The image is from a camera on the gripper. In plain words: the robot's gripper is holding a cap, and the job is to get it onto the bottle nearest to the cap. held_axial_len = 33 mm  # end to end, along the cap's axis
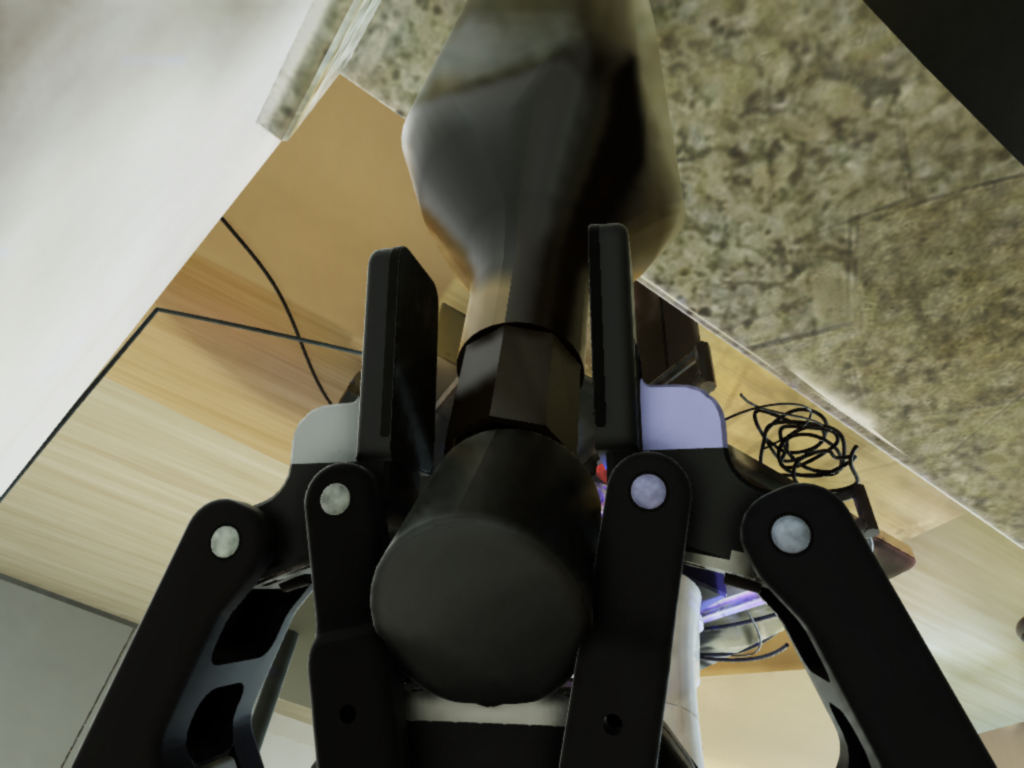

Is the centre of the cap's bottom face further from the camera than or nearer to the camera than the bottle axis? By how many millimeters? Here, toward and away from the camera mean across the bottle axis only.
Further, 2.1 mm
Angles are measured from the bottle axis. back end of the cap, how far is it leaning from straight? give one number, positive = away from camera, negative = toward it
-23°
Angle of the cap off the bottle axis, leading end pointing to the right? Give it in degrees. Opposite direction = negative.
6
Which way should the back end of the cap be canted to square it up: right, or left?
It should be canted right.
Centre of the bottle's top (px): (507, 464)
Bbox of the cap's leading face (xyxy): [431, 425, 601, 579]
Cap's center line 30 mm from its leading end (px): (480, 609)
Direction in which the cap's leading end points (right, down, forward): [0.16, -0.32, 0.93]
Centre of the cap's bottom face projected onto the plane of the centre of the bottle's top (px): (518, 472)
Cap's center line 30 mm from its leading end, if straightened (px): (495, 669)
